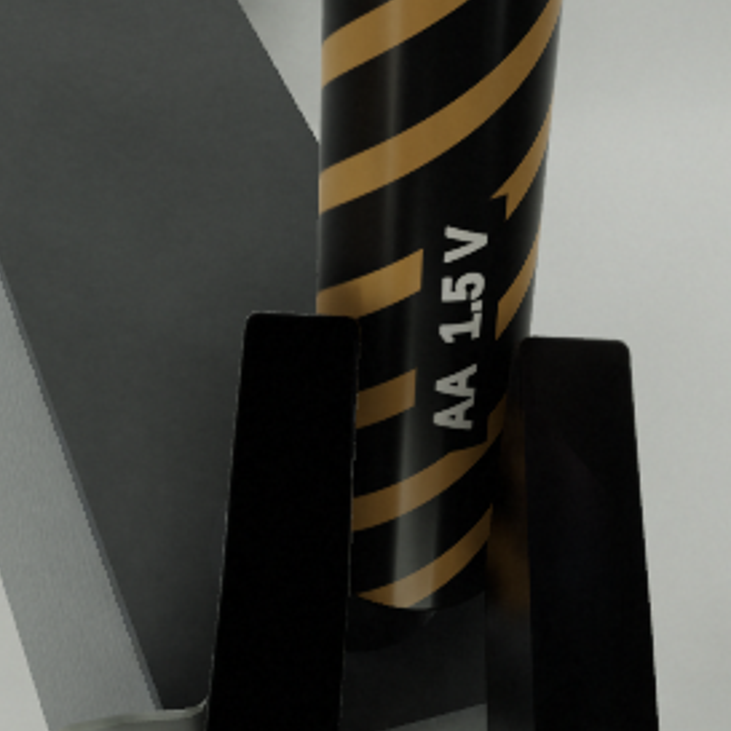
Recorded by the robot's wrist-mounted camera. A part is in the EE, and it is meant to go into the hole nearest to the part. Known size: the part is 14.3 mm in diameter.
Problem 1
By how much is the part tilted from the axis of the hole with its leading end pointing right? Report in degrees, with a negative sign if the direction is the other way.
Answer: 11
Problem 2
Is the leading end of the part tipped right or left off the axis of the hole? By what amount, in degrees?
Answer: right, 11 degrees
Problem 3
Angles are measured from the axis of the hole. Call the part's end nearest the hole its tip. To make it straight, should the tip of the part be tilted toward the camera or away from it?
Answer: The tip should be tilted 8° away from the camera.
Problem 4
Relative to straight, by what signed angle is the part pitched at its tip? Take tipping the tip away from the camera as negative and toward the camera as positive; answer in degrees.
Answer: +8°
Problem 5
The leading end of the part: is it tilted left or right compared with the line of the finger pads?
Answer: right
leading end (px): [410, 546]
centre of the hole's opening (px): [339, 559]
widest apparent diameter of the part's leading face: 196 px
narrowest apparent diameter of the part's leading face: 134 px
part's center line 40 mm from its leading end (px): [438, 58]
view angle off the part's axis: 47 degrees
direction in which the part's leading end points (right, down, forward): [-0.01, 0.84, 0.55]
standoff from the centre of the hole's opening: 3.1 mm
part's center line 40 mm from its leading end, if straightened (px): [545, 129]
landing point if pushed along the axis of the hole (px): [402, 571]
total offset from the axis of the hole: 4.8 mm
